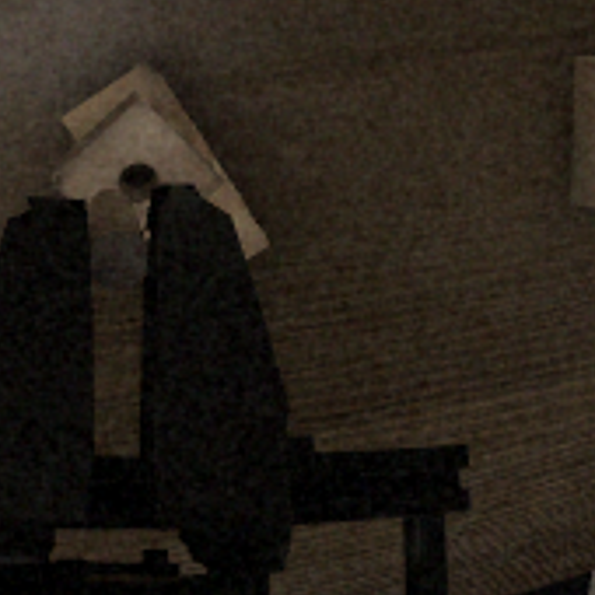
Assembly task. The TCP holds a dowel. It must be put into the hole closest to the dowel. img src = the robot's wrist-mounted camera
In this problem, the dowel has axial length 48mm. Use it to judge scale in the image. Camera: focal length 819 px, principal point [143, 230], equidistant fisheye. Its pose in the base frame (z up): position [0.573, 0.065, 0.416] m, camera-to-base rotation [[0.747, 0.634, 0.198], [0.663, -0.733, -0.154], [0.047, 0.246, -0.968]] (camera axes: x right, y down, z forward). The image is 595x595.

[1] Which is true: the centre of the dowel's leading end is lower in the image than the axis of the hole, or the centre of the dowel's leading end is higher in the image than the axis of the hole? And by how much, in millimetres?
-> 0.1 mm higher
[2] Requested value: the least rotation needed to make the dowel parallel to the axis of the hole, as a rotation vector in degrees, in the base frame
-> [4, 2, 0]
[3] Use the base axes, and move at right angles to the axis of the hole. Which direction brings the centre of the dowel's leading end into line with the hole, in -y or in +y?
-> +y
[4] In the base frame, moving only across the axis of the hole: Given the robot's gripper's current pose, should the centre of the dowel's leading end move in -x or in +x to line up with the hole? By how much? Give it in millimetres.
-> 5.3 mm +x
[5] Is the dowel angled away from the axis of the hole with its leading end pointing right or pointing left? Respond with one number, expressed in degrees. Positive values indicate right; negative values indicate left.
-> -1
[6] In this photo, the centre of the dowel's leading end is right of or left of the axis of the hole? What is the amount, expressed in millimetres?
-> 6.9 mm left
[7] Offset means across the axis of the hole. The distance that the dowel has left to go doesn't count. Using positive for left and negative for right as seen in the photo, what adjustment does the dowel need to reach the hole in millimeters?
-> -6.9 mm
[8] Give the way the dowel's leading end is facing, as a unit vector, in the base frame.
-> [0.04, -0.07, -1.00]
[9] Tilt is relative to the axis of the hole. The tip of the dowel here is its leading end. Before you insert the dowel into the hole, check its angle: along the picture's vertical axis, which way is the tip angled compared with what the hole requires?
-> Down
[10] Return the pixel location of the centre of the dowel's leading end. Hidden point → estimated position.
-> [110, 211]
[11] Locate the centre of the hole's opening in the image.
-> [138, 183]
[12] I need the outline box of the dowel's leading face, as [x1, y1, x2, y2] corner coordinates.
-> [87, 188, 133, 233]
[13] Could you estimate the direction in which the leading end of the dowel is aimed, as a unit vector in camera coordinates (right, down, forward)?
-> [-0.06, -0.17, 0.98]
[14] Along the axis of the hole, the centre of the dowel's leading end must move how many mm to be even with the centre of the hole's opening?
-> Unclear when looking along the axis: probably 20 to 40 mm. A side view would settle it.
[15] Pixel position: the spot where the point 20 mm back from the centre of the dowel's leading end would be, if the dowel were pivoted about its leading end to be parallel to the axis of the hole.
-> [111, 235]
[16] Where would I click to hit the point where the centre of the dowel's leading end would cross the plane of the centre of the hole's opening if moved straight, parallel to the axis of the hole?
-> [109, 183]
